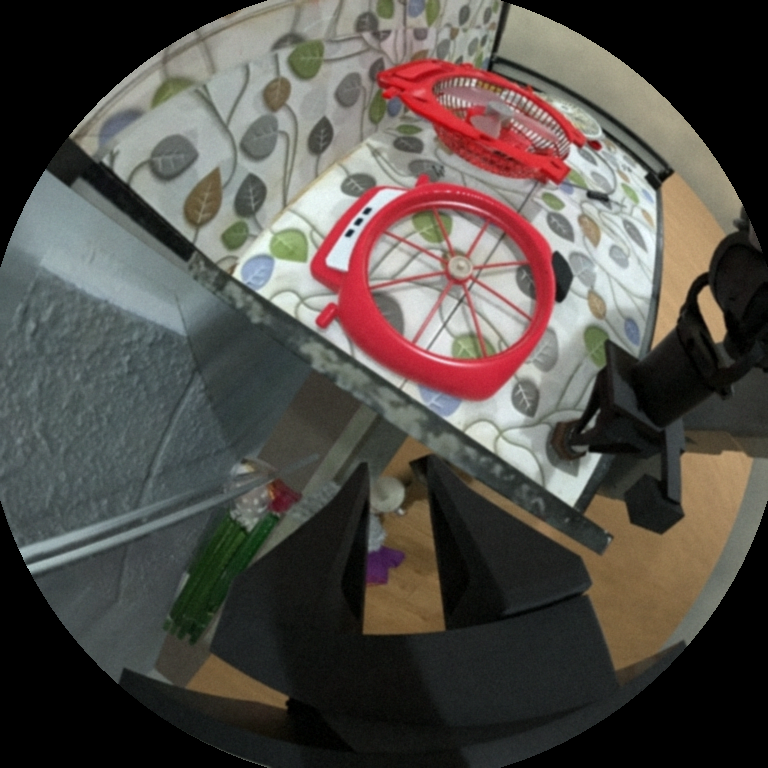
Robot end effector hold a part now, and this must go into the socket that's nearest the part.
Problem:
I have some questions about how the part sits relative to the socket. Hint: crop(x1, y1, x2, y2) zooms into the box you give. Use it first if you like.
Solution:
crop(540, 380, 640, 480)
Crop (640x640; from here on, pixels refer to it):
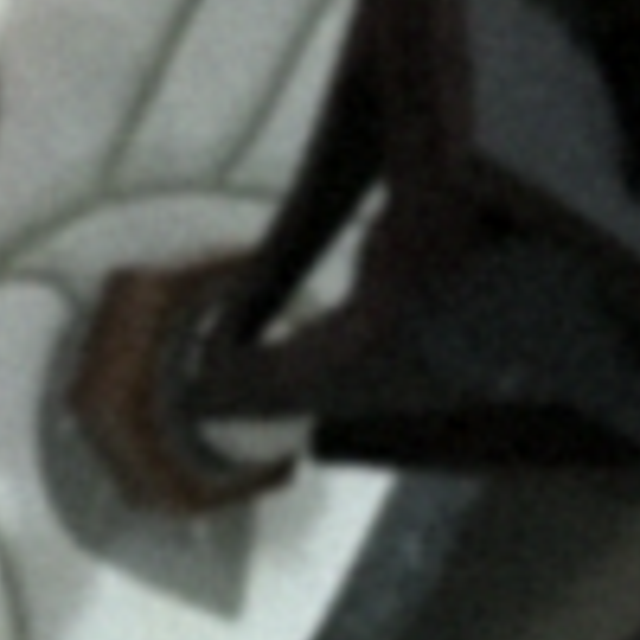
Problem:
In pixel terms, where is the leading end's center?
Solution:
(260, 367)
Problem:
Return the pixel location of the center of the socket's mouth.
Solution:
(234, 381)
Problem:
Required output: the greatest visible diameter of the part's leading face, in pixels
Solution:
183
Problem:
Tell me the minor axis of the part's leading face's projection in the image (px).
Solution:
140
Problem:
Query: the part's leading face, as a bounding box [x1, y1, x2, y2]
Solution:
[186, 277, 331, 456]
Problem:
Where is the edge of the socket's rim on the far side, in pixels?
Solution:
(299, 389)
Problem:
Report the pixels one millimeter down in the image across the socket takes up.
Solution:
6.0
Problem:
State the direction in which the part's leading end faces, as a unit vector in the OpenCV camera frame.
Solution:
[0.16, 0.04, 0.99]
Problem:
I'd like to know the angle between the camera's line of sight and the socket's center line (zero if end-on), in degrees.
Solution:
39
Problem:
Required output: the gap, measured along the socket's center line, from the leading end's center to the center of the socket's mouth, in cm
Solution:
0.43
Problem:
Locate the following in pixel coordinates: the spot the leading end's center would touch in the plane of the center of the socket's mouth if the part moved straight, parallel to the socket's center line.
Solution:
(245, 365)
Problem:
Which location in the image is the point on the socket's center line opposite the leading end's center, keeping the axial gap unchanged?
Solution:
(248, 383)
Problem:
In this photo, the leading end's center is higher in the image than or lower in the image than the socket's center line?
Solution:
Higher
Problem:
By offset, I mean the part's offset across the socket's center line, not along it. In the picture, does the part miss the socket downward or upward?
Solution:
It misses upward in the picture.
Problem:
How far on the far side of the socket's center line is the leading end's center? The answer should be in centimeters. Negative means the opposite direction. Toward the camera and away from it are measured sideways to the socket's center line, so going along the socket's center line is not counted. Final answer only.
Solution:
0.21
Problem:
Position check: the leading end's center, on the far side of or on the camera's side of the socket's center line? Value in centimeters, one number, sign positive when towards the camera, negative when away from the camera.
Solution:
-0.21
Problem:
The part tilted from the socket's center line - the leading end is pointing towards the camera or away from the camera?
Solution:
Away
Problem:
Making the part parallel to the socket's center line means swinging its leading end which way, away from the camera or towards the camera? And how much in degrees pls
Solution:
7° towards
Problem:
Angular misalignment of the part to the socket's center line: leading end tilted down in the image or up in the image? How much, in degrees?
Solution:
5° up
